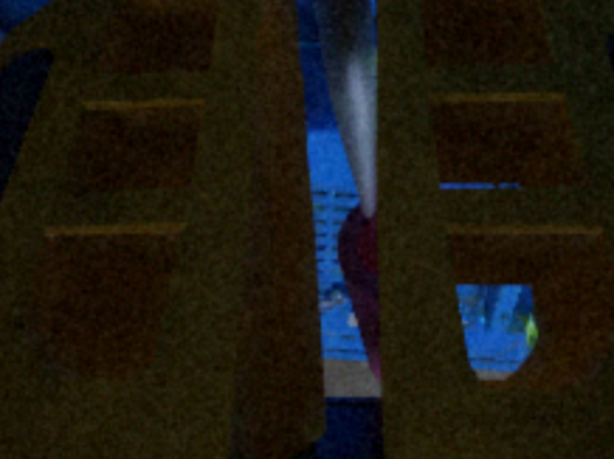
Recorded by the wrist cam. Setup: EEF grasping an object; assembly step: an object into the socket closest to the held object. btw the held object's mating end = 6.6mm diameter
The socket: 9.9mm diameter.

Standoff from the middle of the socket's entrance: 1.9 mm
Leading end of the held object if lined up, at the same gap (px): (385, 239)
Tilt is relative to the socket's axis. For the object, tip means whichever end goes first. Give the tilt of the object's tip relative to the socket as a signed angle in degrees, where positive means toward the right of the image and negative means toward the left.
-3°
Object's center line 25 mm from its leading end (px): (358, 129)
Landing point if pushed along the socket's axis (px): (370, 218)
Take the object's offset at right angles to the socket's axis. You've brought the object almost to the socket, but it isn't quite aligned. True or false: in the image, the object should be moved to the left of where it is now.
False
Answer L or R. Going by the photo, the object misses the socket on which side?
L
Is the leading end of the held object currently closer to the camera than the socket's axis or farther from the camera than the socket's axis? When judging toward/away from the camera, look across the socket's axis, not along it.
Farther
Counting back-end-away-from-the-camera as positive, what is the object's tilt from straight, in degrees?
2 degrees
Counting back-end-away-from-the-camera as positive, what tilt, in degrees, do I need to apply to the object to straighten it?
-2 degrees
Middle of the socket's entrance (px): (386, 244)
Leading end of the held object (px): (369, 213)
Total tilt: 3°
